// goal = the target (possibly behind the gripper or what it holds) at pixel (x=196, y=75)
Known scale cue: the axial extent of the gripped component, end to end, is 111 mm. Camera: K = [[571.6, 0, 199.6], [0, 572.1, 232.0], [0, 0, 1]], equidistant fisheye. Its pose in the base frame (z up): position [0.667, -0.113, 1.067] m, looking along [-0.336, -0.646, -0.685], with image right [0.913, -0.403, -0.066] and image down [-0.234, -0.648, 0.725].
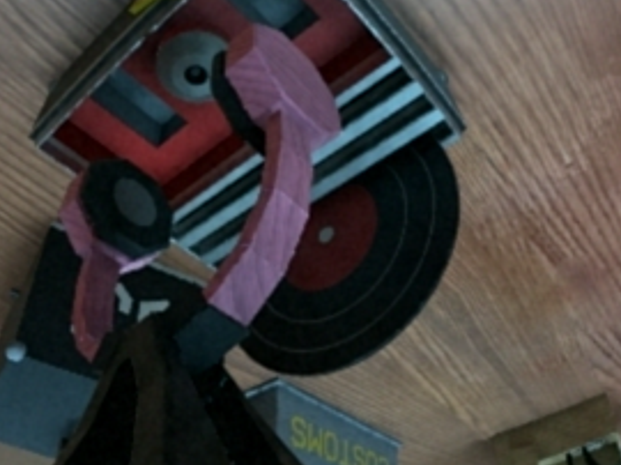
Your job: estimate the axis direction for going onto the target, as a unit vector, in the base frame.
[0.00, 0.00, -1.00]

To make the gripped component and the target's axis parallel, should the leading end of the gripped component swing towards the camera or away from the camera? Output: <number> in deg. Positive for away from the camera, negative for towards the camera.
0

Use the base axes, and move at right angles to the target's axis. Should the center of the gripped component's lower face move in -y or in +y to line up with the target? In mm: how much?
+y, 5 mm

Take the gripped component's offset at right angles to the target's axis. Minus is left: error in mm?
2 mm

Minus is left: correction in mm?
-2 mm

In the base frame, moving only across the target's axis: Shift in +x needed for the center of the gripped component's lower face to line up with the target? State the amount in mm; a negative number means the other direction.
0

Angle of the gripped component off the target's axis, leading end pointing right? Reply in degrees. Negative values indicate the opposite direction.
0

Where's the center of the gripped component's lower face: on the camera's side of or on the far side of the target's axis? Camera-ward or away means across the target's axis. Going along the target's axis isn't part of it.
far side

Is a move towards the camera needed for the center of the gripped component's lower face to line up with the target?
yes
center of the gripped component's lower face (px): (194, 125)
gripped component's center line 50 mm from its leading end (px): (181, 213)
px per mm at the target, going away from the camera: 1.9
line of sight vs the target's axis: 31°
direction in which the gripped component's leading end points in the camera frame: [0.08, -0.73, 0.68]
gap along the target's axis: 32 mm
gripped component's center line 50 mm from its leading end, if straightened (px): (183, 212)
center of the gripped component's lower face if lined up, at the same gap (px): (190, 116)
